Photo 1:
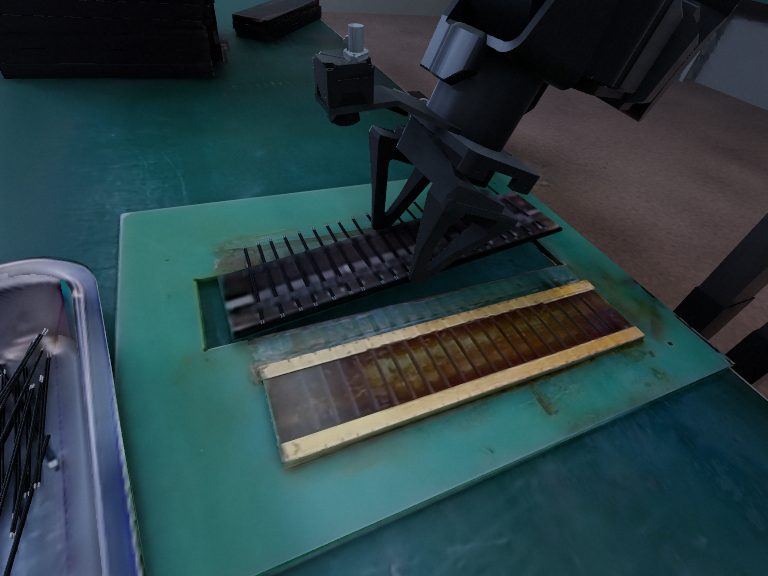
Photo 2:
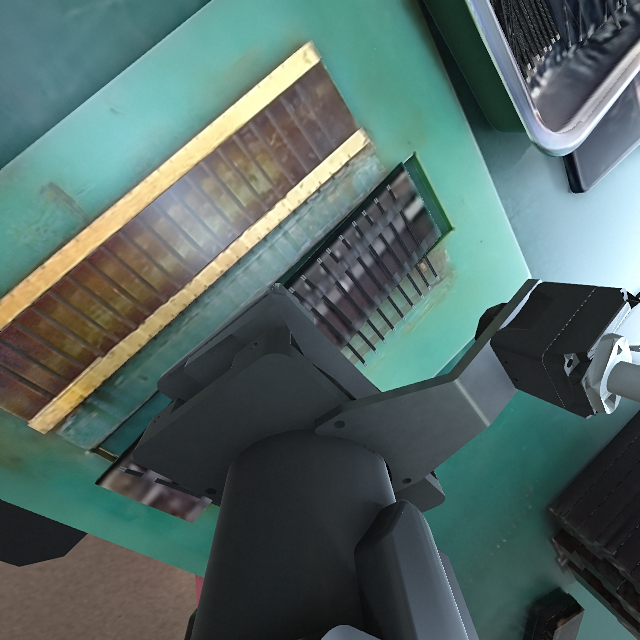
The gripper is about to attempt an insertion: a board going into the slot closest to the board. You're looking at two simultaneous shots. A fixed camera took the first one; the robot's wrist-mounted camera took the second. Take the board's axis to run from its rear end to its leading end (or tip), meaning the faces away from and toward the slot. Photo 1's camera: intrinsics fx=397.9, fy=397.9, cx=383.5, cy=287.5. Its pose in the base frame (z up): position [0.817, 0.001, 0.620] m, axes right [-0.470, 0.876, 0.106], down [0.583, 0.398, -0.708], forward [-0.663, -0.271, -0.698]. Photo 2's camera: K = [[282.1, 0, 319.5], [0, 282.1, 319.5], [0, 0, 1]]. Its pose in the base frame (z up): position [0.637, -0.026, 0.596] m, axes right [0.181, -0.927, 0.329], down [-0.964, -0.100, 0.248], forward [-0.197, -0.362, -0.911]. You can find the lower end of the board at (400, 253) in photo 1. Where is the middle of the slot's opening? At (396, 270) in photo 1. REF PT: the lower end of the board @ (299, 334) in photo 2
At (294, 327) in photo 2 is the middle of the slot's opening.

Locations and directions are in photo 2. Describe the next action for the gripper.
Swing the board's rear end 6° left and 2° down in the image, pivoting on its leading end. Then slide it straight in.

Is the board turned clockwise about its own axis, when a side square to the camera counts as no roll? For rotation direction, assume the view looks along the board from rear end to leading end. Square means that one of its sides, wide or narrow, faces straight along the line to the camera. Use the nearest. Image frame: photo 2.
Yes
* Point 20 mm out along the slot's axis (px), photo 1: (399, 252)
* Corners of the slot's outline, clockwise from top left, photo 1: (195, 279), (516, 220), (562, 263), (205, 350)
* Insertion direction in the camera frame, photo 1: [-0.11, 0.71, 0.70]
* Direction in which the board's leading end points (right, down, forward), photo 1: [0.01, 0.71, 0.71]
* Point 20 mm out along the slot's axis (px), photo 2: (301, 335)
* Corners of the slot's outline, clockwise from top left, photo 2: (91, 451), (414, 152), (453, 229), (177, 496)
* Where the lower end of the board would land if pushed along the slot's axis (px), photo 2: (293, 326)
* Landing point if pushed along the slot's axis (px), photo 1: (397, 271)

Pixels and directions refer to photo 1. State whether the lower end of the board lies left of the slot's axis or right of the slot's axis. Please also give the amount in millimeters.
Right, 1 mm
